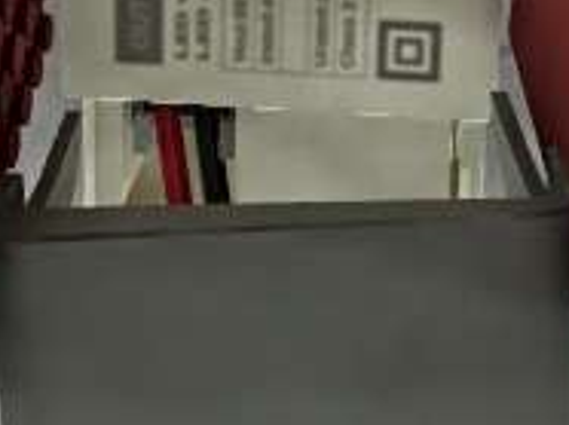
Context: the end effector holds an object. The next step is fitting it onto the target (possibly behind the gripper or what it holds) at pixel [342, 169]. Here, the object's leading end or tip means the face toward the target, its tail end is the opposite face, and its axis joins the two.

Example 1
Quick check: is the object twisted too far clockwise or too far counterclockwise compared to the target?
counterclockwise
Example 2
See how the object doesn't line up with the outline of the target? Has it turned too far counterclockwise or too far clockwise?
counterclockwise
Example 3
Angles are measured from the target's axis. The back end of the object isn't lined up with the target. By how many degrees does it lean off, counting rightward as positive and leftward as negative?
+5°
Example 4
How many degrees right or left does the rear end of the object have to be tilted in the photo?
5° left.
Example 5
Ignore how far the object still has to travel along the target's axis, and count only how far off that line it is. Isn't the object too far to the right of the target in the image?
No
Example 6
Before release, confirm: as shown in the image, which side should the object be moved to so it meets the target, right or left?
Right
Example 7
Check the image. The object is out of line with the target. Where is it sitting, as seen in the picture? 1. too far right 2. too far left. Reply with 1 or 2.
2
